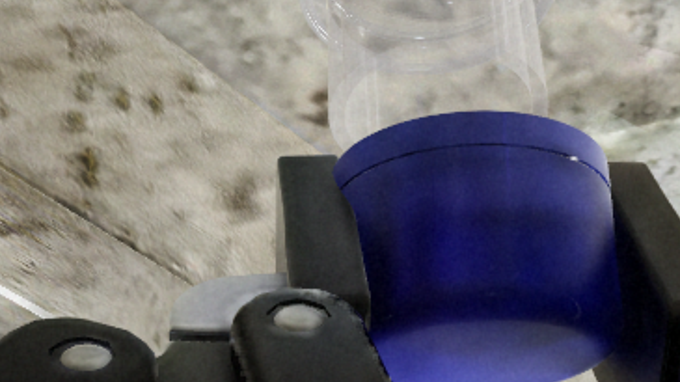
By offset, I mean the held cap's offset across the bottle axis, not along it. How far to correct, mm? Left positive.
2.8 mm
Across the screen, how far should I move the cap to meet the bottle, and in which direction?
2.8 mm to the left
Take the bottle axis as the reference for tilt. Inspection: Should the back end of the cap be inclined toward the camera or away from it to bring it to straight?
The back end should be inclined 12° toward the camera.
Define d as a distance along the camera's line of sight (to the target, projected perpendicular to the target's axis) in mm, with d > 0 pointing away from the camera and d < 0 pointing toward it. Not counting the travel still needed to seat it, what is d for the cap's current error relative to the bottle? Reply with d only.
3.7
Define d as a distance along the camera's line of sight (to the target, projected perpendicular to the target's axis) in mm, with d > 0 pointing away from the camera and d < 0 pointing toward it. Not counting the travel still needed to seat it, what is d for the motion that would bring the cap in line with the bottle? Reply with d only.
-3.7
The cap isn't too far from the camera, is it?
Yes, it is.
